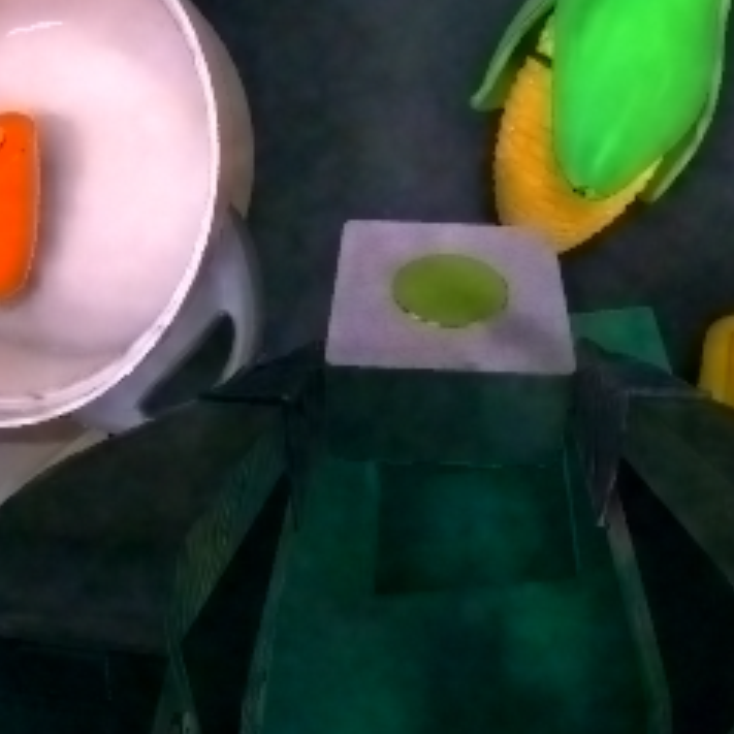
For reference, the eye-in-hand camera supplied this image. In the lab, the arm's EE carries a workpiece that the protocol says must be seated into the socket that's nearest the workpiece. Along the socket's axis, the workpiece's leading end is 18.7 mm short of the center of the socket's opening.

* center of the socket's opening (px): (466, 501)
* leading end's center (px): (442, 384)
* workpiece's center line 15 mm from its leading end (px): (447, 318)
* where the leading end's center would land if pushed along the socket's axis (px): (455, 457)
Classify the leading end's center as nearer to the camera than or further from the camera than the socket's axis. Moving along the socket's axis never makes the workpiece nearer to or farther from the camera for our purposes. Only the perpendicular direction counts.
further
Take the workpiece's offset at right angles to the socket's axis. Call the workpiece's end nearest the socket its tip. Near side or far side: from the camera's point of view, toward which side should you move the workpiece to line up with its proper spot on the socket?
Near side
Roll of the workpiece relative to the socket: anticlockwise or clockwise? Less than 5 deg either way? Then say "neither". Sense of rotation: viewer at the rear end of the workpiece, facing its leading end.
neither
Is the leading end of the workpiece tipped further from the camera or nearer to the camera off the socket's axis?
further
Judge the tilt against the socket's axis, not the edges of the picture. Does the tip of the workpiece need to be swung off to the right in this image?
Yes.
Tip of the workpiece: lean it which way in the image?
Right
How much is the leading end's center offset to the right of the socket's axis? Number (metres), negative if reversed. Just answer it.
-0.0007
